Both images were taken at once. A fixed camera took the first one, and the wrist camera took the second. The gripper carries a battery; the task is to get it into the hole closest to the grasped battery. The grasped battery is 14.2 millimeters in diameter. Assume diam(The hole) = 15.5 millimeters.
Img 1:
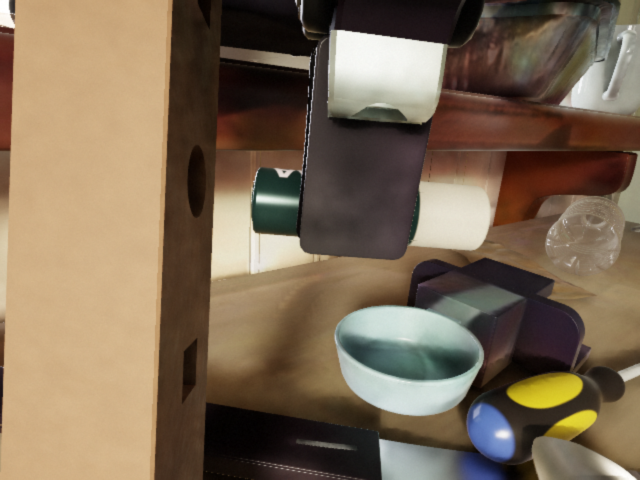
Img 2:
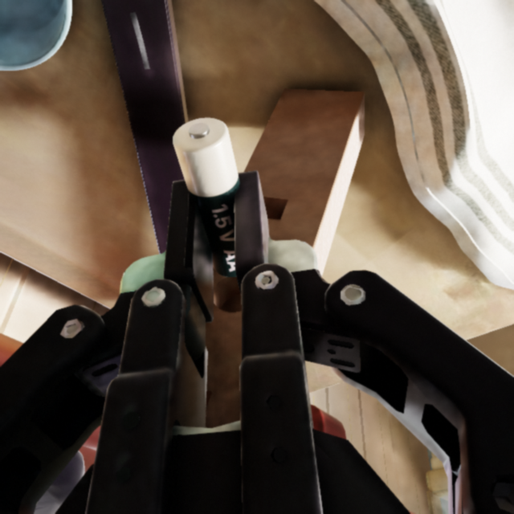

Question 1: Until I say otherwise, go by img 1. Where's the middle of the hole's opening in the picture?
x=197, y=181
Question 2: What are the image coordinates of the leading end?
x=253, y=200
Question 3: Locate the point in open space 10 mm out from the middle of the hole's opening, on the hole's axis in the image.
x=244, y=184
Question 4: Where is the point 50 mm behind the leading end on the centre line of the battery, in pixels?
x=480, y=219
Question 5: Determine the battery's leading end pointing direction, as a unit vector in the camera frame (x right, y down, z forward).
[-0.99, -0.08, -0.06]
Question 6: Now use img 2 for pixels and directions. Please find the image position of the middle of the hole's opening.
x=235, y=292
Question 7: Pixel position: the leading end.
x=235, y=262
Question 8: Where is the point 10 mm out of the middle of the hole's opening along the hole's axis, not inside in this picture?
x=229, y=274
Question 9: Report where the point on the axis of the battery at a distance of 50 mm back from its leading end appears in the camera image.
x=198, y=129
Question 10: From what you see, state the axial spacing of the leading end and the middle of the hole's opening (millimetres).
12 mm
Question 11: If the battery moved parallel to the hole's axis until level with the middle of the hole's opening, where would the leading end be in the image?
x=241, y=285
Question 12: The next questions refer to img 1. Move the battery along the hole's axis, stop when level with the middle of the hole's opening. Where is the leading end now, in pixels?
x=195, y=197
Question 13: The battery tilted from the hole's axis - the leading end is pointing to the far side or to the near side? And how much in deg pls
0 degrees
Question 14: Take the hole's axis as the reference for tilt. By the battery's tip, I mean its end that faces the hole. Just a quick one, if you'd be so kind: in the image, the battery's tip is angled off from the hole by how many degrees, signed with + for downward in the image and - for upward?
-2°
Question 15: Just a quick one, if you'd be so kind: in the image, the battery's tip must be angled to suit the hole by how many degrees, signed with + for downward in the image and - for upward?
+2°
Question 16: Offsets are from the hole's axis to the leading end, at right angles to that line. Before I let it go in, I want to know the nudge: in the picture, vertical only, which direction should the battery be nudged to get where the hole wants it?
Up
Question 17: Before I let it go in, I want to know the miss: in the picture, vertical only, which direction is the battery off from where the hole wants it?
Down
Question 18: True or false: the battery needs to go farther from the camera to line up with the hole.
True
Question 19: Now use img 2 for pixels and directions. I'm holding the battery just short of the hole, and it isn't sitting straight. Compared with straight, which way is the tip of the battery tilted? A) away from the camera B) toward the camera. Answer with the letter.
B
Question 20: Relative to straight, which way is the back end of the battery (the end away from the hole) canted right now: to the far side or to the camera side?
Far side
